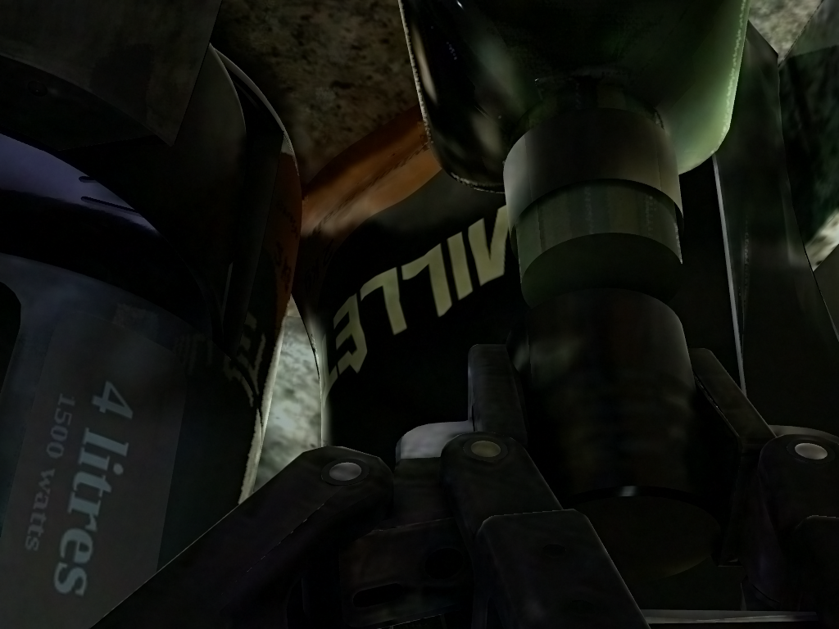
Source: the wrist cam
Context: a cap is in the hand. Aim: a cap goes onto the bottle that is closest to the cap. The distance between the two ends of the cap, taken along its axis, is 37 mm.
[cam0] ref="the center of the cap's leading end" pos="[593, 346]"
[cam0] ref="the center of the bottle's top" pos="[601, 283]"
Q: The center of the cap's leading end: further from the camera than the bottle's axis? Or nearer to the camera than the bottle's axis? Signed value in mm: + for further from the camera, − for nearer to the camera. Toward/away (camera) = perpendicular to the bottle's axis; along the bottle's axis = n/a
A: +8.1

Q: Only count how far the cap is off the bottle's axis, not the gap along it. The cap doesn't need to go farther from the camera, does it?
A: No, it doesn't.

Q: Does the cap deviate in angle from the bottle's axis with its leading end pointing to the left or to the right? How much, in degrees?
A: left, 2°

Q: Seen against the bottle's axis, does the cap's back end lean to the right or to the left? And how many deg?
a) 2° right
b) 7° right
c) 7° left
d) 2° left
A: a

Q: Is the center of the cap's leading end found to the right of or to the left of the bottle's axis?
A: left

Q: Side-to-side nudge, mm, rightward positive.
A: 2.5 mm

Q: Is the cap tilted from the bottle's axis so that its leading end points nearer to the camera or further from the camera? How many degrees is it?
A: further, 5°

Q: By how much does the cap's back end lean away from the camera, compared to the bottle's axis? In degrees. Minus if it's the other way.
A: -5

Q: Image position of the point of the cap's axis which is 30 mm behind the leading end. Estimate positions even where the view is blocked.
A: [615, 499]

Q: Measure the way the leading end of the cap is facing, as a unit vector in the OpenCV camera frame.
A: [0.01, -0.76, 0.65]

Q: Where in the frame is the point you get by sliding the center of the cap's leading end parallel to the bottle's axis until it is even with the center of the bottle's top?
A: [589, 311]

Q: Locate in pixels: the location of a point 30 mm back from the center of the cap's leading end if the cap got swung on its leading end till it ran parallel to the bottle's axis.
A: [609, 508]
